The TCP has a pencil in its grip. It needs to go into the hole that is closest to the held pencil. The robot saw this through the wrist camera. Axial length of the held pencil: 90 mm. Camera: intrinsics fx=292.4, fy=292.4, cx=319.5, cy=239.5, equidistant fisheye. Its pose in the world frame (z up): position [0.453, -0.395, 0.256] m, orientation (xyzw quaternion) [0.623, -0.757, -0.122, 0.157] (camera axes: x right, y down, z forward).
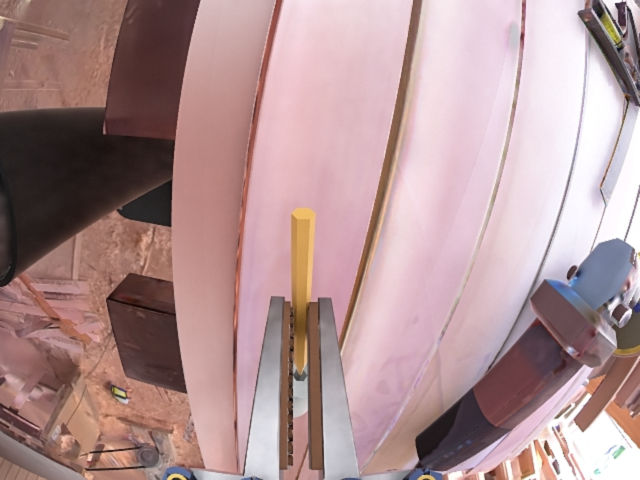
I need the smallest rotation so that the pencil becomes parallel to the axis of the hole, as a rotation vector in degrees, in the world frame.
[2, -1, -9]
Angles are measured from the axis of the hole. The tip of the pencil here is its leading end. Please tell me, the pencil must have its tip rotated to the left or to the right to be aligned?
To the left.
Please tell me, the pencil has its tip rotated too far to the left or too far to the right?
Too far to the right.
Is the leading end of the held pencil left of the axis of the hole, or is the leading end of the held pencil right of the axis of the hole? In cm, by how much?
0.0 cm
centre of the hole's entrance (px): (299, 375)
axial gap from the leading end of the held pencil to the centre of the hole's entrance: 0.0 cm
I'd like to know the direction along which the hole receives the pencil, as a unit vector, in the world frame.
[-0.90, 0.36, -0.27]
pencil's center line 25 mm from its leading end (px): (300, 348)
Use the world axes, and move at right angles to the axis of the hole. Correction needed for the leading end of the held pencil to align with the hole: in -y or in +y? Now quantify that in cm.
0.0 cm
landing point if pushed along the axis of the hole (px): (299, 375)
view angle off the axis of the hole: 27°
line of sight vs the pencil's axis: 26°
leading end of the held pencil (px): (300, 374)
